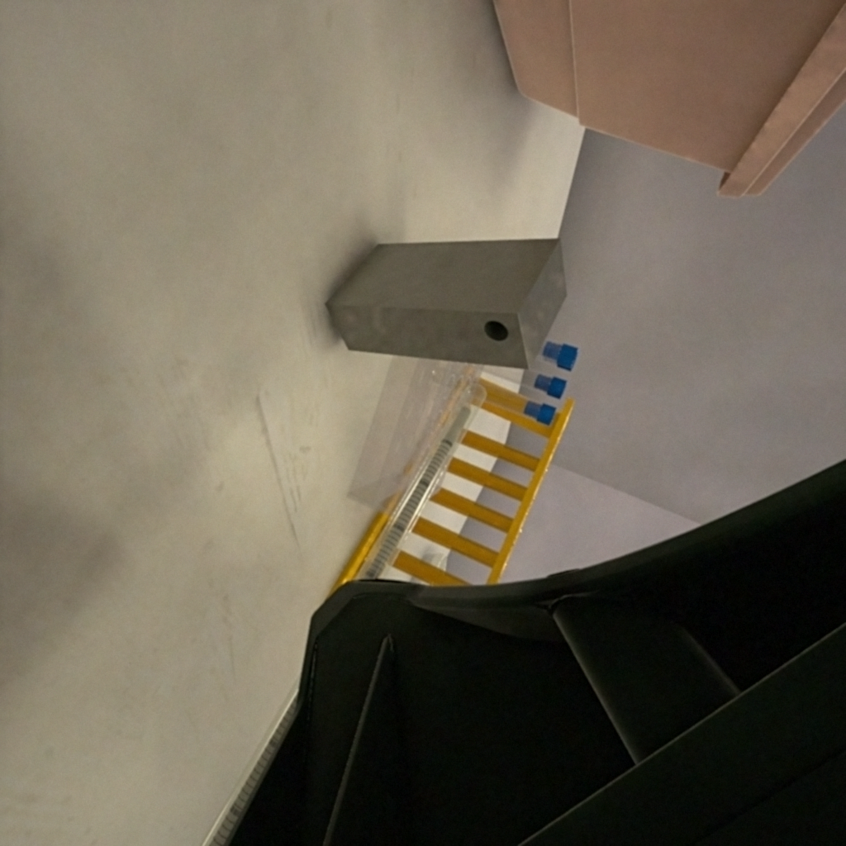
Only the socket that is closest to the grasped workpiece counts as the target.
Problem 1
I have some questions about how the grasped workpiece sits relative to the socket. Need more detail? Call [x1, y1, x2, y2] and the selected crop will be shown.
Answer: [380, 260, 620, 500]
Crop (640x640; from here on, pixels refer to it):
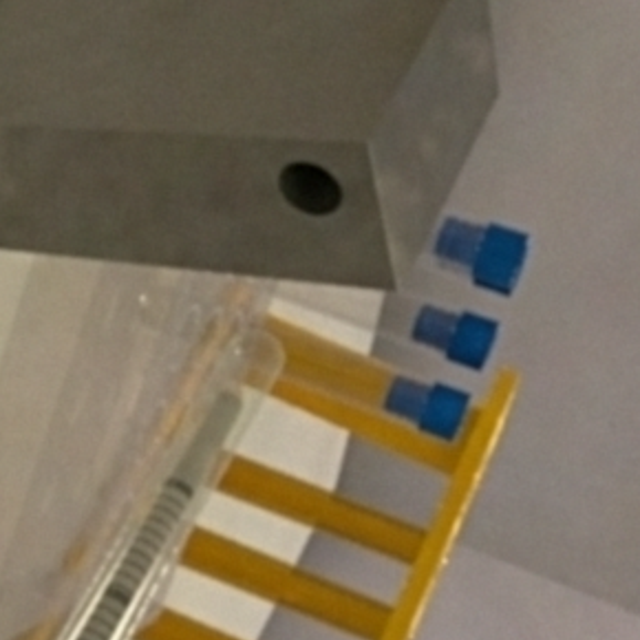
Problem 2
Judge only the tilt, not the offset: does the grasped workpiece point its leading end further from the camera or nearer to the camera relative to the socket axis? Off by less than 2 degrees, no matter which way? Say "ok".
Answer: nearer
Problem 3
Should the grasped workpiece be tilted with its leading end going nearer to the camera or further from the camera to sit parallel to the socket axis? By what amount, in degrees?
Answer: further, 9 degrees
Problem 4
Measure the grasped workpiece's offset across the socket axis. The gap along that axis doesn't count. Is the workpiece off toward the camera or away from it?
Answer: toward
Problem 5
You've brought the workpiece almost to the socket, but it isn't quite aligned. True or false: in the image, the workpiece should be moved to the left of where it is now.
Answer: True
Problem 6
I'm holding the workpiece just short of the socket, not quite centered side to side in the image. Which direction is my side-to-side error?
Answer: Rightward.
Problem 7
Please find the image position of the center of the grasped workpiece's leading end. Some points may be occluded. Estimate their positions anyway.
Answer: x=264, y=339
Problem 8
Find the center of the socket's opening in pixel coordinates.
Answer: x=310, y=189
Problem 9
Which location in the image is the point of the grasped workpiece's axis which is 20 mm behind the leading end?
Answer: x=176, y=495
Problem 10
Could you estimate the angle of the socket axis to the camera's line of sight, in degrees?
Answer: 46 degrees
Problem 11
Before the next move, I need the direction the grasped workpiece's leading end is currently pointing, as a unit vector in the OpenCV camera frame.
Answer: [0.48, -0.79, 0.38]
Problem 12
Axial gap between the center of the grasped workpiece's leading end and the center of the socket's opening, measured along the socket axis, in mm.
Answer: 27.9 mm
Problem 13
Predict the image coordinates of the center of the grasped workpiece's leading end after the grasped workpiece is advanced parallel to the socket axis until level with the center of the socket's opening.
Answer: x=359, y=170
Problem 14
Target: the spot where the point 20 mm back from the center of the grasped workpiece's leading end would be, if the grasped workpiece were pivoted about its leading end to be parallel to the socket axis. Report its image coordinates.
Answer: x=183, y=483
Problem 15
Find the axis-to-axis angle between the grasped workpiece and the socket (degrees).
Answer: 9 degrees
